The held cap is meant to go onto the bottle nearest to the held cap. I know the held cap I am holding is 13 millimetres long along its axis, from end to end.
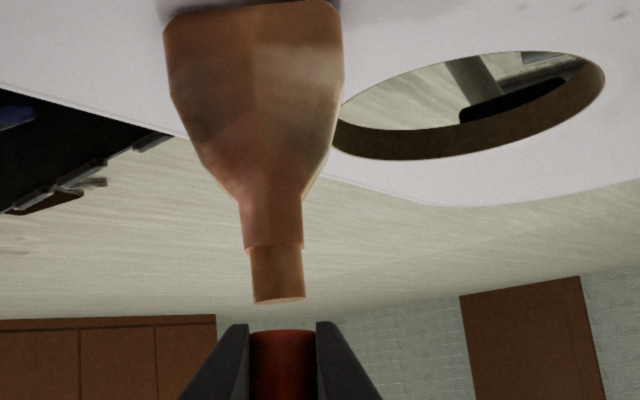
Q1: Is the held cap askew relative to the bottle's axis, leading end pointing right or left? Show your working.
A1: Leading end at (282, 332)
10 mm back along its center line: (283, 392)
If it were straight, that would be at (288, 391)
The difference has a component of 5.0 px left
At about 5.91 px/mm, that's 5.0 / 5.91 = 0.8 mm
Its rear end leans asin(0.8 / 10) = 5° that way, so its leading end points right
So: Right
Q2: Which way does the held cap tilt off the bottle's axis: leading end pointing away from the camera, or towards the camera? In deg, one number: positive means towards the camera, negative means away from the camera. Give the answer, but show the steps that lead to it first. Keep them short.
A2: If it were straight, the held cap would be seen about 87° from end-on
It's seen about 84° from end-on
Its rear end leans 87 - 84 = 3° towards the camera, so its leading end points away from the camera
So: -3
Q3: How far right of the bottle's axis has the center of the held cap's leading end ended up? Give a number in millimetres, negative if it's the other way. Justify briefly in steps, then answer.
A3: Leading end at (282, 332), bottle at (280, 301)
Gap along the axis ≈ 5.4 mm
Pushed straight on, it lands at (279, 301)
Its miss has a component of 0.4 px left
Scale that way ≈ 5.69 px/mm
Offset = 0.4 / 5.69 = 0.1 mm
So: -0.1
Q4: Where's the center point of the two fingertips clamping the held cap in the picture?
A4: (283, 349)
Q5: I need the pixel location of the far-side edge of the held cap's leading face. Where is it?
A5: (283, 335)
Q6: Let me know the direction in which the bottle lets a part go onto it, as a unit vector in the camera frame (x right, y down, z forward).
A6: [-0.11, -0.96, 0.25]
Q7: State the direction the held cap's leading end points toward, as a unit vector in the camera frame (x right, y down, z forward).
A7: [-0.03, -0.95, 0.30]
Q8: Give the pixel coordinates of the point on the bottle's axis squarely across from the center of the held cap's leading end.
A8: (283, 332)
